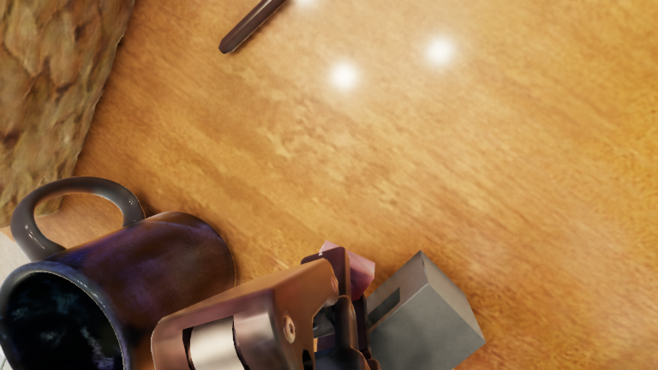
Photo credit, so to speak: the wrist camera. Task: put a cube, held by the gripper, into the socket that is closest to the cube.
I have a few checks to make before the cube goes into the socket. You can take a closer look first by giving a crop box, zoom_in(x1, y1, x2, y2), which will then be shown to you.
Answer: zoom_in(310, 240, 430, 360)
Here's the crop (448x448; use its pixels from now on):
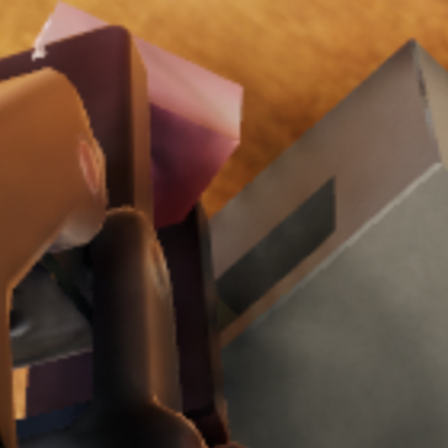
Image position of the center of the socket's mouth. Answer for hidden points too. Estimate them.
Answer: [267, 261]
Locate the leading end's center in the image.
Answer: [191, 182]
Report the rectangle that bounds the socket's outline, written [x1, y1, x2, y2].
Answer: [196, 174, 335, 354]
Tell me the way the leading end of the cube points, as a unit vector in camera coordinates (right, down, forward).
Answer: [0.84, 0.54, -0.02]
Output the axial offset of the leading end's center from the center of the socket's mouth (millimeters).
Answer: 15 mm
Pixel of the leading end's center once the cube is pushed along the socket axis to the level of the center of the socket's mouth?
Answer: [273, 266]
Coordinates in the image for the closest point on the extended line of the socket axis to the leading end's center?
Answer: [187, 178]
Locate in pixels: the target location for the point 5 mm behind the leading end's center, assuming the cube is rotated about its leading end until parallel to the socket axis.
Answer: [164, 154]
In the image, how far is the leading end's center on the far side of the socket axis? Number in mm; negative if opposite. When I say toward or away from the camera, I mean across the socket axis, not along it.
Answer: -3
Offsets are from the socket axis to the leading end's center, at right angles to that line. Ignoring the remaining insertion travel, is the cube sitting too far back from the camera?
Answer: No.
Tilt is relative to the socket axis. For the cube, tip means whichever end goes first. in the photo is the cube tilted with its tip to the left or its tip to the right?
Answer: right
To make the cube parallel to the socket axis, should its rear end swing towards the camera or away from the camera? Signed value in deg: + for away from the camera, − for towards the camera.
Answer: 0.4
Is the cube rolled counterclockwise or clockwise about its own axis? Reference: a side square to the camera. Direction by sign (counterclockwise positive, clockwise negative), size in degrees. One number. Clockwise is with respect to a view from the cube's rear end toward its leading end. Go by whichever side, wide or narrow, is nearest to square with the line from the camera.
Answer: -23.5
